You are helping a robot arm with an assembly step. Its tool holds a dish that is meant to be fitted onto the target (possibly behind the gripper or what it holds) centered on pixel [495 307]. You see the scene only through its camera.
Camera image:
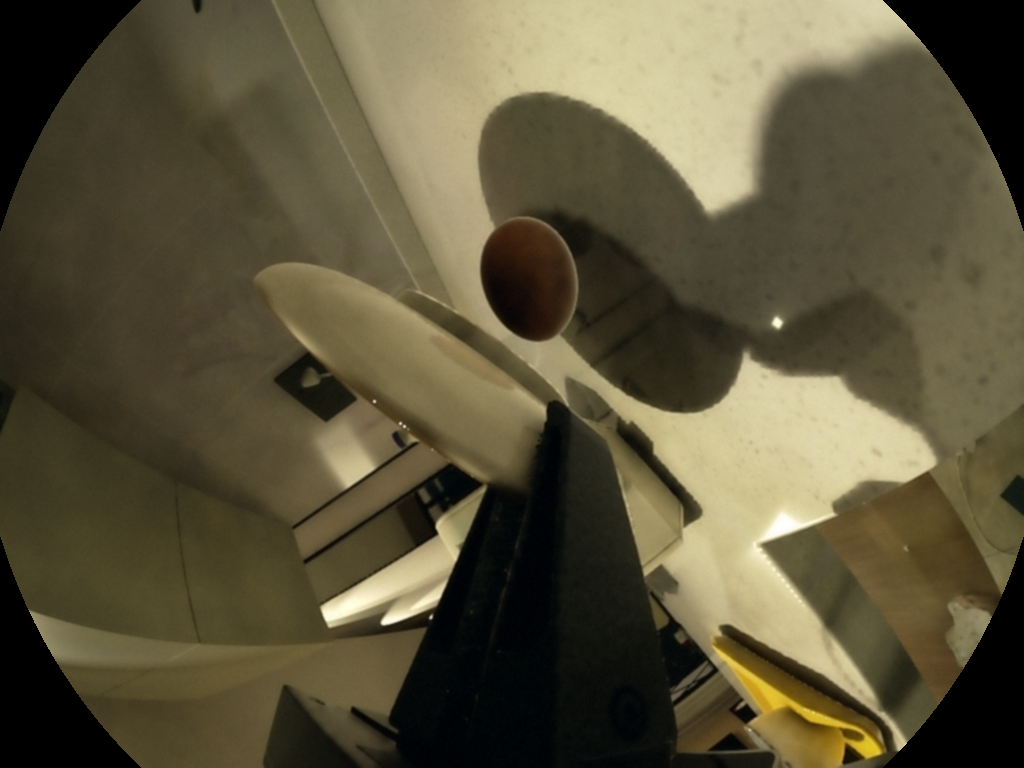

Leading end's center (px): (486, 353)
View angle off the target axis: 77°
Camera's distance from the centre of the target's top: 16.2 cm
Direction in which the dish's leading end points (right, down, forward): [0.58, -0.81, 0.12]
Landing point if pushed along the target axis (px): (514, 335)
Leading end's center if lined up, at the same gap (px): (466, 325)
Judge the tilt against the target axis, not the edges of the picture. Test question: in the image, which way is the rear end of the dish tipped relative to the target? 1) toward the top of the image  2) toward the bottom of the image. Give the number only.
2
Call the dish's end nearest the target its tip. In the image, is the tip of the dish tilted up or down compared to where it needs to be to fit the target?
up
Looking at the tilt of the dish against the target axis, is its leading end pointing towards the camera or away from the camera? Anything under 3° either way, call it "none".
none
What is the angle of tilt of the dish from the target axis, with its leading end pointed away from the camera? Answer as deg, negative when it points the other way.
2
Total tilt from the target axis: 20°
